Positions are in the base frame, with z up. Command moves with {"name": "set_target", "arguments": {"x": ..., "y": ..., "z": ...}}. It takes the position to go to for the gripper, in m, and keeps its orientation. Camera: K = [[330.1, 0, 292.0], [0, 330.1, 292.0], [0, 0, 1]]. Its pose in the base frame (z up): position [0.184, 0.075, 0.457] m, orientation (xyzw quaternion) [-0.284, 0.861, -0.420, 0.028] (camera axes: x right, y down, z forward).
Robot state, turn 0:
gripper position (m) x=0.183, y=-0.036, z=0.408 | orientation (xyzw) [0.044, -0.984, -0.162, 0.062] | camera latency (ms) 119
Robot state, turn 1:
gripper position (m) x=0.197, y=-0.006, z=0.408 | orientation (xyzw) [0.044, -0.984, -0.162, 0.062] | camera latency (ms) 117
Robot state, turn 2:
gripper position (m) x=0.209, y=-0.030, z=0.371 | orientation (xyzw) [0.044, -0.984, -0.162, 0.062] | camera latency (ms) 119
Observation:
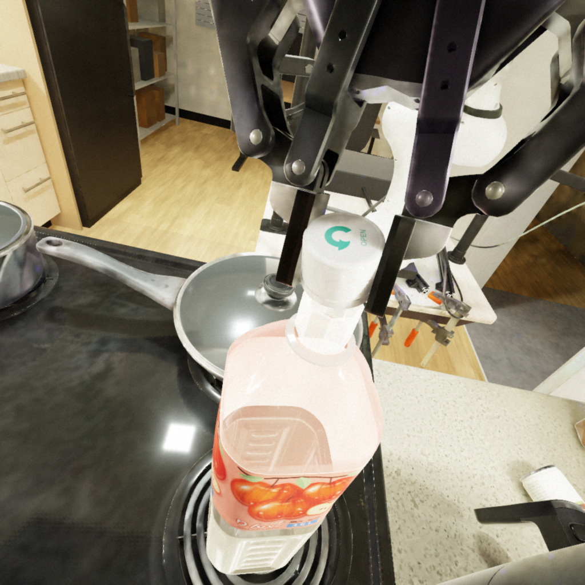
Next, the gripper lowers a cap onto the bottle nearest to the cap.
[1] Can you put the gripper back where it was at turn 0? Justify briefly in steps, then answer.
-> Now at x=0.209, y=-0.030, z=0.371
Move by x=-0.026, y=-0.006, z=0.037
x: 0.209 - 0.026 = 0.183
y: -0.030 - 0.006 = -0.036
z: 0.371 + 0.037 = 0.408
Answer: {"name": "set_target", "arguments": {"x": 0.183, "y": -0.036, "z": 0.408}}
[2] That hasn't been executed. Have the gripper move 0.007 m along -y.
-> {"name": "set_target", "arguments": {"x": 0.209, "y": -0.037, "z": 0.371}}
